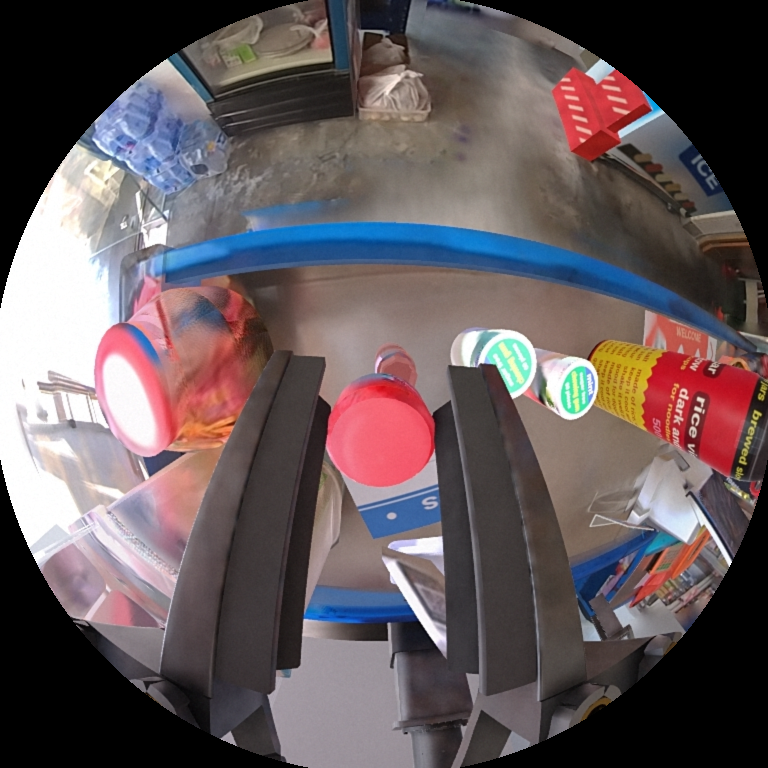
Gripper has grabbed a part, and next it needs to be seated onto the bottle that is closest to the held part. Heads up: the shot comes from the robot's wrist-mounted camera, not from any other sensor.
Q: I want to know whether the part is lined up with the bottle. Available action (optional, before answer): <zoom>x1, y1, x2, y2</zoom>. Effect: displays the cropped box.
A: <zoom>270, 300, 470, 500</zoom>
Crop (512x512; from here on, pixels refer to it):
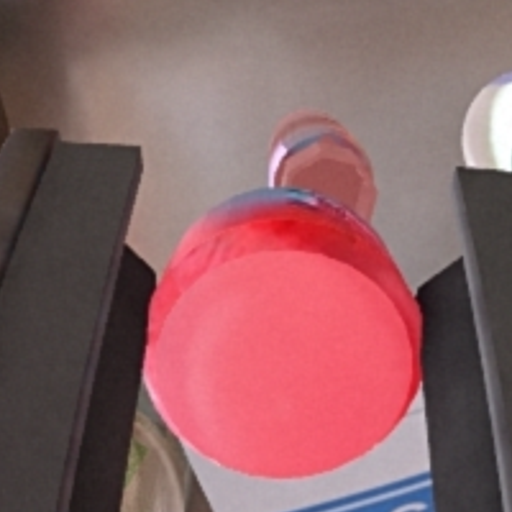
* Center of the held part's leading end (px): [281, 302]
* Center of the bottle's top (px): [329, 200]
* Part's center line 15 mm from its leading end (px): [283, 354]
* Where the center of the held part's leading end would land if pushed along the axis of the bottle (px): [276, 180]
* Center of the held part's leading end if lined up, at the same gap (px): [382, 336]
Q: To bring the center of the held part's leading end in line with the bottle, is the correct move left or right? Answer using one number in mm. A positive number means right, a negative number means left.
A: 12.6
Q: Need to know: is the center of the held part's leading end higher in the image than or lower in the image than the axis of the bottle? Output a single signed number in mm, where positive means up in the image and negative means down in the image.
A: 4.9
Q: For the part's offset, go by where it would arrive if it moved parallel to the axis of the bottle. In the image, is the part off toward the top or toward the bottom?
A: Top
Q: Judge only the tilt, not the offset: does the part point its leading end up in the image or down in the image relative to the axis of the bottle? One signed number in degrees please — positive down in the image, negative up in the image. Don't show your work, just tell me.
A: 0
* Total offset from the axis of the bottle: 13.5 mm
